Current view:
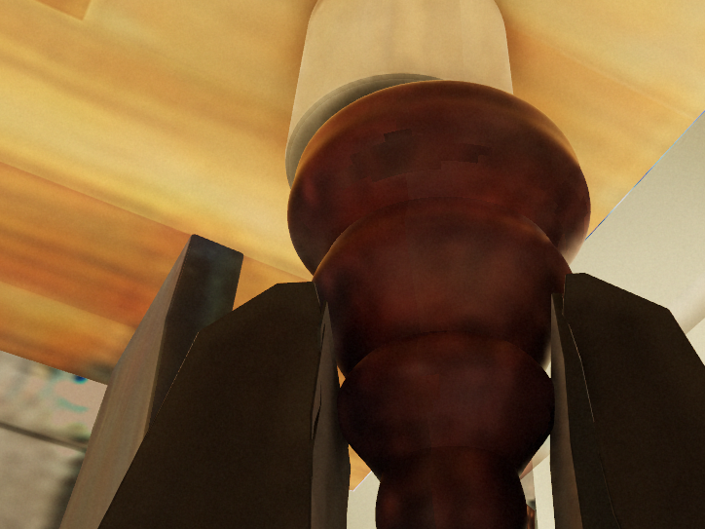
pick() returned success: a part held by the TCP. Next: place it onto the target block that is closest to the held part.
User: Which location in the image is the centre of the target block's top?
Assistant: (402, 174)
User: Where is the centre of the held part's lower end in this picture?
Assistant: (436, 169)
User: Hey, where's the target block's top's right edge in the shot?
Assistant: (522, 175)
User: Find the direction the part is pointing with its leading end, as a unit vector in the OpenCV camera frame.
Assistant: [-0.01, -0.72, 0.70]
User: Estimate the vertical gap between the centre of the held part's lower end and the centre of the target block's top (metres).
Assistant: 0.0022 m
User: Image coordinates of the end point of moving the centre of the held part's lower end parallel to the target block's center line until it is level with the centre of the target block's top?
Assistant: (436, 157)
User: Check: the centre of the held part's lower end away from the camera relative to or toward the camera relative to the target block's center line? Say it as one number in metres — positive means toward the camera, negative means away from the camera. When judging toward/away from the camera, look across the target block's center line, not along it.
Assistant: +0.0026
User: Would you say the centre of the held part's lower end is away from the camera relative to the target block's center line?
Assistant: No
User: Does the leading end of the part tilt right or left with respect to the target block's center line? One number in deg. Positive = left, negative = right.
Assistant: +1.4
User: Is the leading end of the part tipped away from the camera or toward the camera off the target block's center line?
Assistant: Toward
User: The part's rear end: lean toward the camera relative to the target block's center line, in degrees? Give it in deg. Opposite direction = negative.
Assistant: -7.1
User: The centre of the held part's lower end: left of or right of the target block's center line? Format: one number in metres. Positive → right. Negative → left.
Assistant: +0.0040
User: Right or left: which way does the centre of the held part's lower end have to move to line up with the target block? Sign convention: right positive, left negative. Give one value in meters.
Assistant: -0.0040
